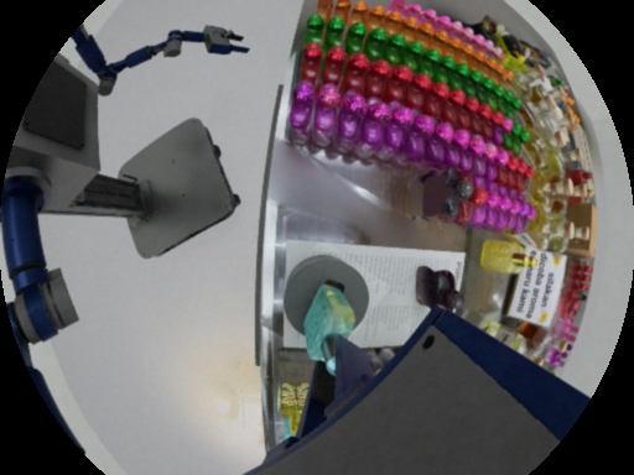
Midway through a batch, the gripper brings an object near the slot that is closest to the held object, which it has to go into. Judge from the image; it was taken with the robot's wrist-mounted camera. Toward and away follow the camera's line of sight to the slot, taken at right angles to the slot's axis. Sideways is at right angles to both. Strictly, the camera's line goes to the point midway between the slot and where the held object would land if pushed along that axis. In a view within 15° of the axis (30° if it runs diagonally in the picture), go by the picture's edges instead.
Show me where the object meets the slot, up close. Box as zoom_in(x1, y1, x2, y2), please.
zoom_in(250, 230, 390, 370)
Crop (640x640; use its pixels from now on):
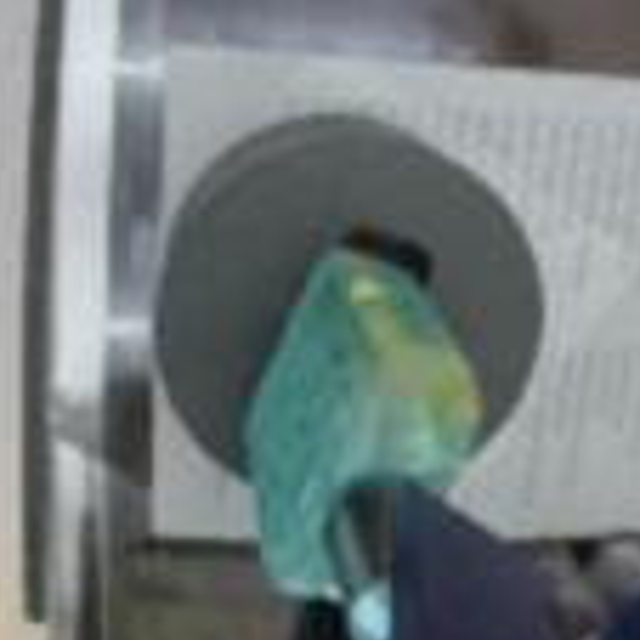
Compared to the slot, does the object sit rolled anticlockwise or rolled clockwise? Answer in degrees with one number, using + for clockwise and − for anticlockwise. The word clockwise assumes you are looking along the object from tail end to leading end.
0.7
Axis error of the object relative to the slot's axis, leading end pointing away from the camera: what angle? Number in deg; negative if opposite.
-4.5
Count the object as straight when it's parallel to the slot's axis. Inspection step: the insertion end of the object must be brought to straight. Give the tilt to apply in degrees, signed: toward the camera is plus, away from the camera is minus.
-4.5°
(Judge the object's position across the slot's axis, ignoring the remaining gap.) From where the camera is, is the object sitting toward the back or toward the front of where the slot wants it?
front
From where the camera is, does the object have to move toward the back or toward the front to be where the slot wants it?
back
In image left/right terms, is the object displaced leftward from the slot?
Yes
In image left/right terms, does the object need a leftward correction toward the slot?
No
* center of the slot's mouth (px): (354, 333)
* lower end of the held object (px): (328, 357)
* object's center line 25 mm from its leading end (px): (342, 401)
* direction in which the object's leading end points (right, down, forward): [-0.11, -0.12, 0.99]
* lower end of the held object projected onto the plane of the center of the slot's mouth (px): (319, 329)
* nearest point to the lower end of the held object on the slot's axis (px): (366, 360)
